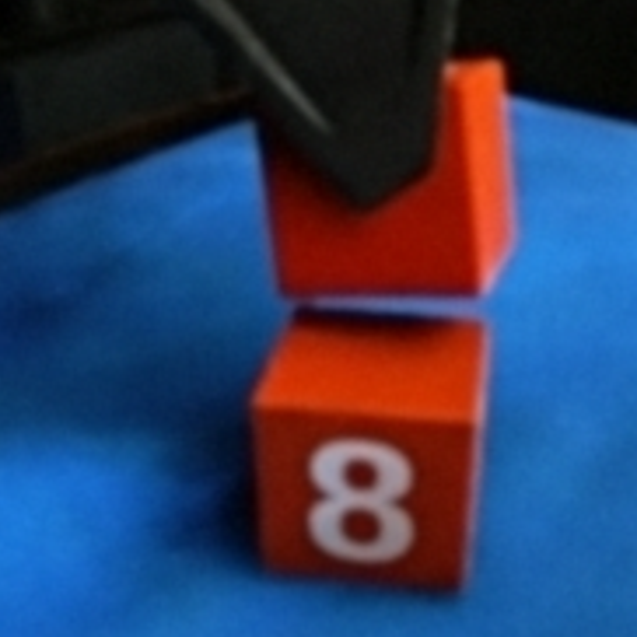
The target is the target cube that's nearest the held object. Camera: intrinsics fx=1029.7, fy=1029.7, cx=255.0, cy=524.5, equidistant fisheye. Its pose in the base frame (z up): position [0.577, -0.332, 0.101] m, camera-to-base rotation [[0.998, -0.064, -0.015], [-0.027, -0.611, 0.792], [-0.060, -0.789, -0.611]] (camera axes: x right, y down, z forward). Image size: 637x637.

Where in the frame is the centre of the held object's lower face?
[402, 270]
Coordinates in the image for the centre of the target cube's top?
[377, 354]
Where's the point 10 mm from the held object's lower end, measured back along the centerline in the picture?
[396, 206]
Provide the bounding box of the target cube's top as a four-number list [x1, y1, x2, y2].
[247, 302, 489, 419]
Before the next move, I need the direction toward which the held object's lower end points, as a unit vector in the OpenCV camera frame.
[0.14, 0.86, 0.48]
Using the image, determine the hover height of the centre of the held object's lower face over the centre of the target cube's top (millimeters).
5 mm
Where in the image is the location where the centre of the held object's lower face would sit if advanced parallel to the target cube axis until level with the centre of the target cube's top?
[402, 303]
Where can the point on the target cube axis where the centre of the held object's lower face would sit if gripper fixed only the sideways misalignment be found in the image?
[377, 319]
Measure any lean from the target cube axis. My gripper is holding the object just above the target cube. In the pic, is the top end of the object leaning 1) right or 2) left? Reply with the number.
2
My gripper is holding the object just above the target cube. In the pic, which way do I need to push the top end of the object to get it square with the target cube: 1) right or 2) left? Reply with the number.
1
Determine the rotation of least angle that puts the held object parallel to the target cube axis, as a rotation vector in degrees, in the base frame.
[9, 4, 0]
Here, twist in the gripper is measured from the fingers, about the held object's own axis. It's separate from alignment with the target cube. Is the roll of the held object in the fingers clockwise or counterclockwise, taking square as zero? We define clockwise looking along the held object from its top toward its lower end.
clockwise
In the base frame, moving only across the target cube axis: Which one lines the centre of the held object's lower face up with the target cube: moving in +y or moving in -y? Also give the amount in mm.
-y, 16 mm
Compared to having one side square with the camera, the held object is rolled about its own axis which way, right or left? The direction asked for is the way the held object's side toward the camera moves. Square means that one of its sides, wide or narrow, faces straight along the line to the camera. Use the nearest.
left
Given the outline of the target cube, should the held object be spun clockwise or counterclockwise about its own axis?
counterclockwise
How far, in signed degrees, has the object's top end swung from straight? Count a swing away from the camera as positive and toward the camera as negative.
+8°
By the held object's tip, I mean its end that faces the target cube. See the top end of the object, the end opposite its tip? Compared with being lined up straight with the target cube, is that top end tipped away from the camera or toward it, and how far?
Away from the camera, 8 degrees.
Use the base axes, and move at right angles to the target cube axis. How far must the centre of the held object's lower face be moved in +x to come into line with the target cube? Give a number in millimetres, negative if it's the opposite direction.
-6
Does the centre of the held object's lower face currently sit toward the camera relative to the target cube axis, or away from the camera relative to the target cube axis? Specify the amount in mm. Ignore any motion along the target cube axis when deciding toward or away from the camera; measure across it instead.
away, 17 mm
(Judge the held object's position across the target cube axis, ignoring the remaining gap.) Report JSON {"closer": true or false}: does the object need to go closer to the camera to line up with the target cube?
{"closer": true}
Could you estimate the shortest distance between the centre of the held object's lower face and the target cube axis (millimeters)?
17 mm
